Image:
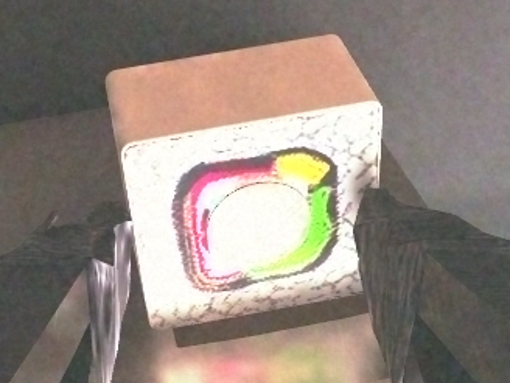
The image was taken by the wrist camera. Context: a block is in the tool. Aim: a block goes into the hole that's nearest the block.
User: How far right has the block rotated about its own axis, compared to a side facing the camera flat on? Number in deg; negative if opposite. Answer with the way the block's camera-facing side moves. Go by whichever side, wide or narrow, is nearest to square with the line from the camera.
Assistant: +10

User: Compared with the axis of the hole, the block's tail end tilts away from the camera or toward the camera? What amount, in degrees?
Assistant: toward, 4°

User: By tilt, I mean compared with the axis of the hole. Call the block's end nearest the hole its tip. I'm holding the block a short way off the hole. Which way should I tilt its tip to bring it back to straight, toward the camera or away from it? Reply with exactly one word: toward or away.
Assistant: toward

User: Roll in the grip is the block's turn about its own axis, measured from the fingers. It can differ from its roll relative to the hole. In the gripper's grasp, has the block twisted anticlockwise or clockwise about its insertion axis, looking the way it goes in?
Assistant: Anticlockwise

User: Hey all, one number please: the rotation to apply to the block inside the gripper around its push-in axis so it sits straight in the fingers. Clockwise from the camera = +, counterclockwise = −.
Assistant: 9°

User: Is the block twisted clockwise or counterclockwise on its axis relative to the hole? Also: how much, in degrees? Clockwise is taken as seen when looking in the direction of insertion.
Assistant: clockwise, 1°

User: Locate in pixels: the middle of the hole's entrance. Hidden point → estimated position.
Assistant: [279, 283]

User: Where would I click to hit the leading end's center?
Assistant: [249, 271]

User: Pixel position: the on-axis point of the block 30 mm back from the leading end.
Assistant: [241, 121]

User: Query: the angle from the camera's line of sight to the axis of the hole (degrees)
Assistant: 51°

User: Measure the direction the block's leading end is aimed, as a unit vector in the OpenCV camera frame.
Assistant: [0.08, 0.76, 0.65]
